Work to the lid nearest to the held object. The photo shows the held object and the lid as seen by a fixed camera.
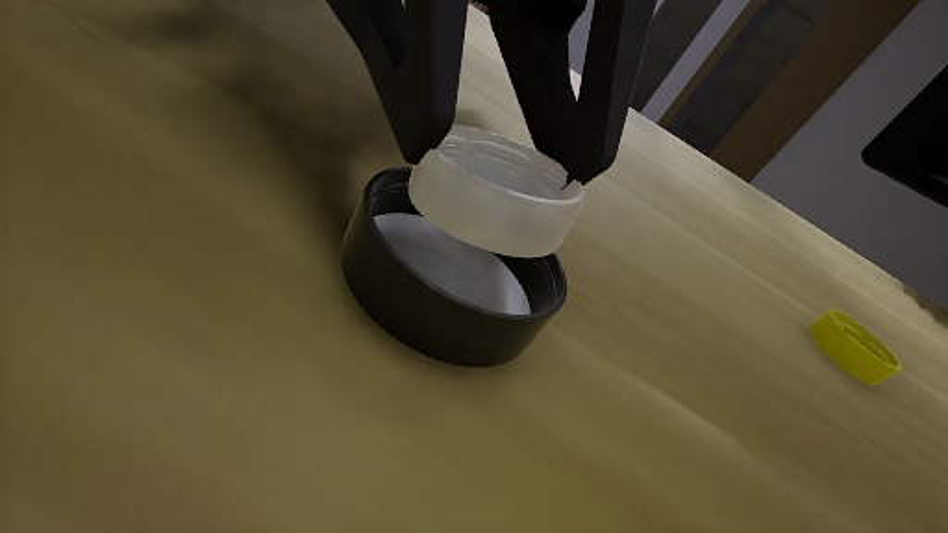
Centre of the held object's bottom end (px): [485, 213]
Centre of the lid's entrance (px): [472, 234]
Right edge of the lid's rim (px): [563, 290]
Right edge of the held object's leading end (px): [559, 245]
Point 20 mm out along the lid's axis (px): [527, 146]
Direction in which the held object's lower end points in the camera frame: [-0.33, 0.81, 0.49]
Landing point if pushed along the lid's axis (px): [472, 233]

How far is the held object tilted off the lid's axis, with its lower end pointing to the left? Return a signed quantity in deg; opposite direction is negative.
-9

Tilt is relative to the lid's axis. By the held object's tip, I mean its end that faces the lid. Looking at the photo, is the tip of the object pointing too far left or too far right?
It's pointing too far right.

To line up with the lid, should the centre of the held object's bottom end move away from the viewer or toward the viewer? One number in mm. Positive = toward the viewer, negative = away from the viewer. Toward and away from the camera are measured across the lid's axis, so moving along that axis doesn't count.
0

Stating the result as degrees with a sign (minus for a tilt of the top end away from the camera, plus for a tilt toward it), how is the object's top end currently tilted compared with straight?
-2°

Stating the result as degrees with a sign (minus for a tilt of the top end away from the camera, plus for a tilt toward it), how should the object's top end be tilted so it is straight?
+2°
